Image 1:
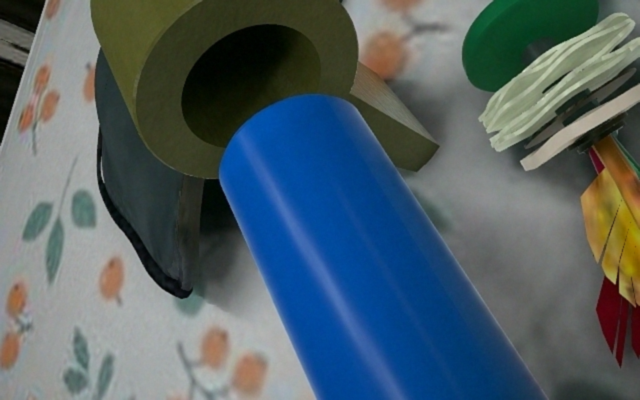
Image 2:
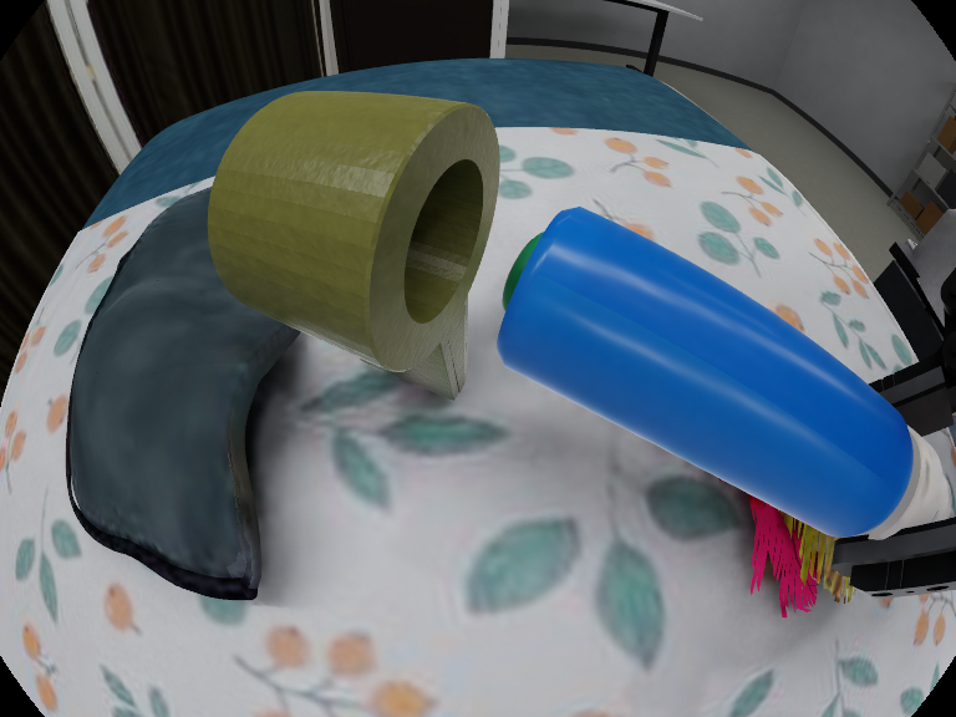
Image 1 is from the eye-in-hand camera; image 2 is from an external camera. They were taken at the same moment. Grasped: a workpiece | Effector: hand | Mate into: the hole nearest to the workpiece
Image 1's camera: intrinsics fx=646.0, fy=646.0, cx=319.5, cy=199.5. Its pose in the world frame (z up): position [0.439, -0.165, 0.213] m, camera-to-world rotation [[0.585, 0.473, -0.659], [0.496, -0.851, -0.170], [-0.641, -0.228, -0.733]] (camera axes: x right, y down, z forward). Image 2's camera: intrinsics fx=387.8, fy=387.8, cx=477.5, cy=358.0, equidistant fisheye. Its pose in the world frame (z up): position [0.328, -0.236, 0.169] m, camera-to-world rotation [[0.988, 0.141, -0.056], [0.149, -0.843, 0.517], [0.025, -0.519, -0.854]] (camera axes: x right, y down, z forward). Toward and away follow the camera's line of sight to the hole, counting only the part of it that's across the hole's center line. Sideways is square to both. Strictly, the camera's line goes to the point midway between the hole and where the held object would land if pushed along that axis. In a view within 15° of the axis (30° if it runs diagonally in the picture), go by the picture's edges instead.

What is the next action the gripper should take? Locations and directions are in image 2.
Tilt the workpiece's rear end 6 degrees up in the image, pivoting on its leading end. Move the workpiece 2.3 mm up in the image and 0.6 mm toward the camera. Then guide it straight in.
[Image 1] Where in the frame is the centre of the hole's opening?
[253, 90]
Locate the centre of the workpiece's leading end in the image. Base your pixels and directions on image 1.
[288, 146]
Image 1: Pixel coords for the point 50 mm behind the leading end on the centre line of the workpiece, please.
[392, 335]
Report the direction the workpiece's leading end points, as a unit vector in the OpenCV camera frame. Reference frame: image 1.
[-0.41, -0.75, 0.52]
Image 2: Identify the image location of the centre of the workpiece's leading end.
[533, 282]
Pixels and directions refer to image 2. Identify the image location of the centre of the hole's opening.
[449, 242]
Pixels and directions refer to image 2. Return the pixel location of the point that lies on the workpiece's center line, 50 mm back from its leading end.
[744, 395]
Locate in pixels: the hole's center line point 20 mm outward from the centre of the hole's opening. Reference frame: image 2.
[541, 272]
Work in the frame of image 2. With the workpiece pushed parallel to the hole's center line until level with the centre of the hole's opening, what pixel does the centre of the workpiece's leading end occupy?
[447, 253]
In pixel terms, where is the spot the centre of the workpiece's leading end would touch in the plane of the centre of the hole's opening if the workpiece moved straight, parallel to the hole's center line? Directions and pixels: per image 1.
[256, 97]
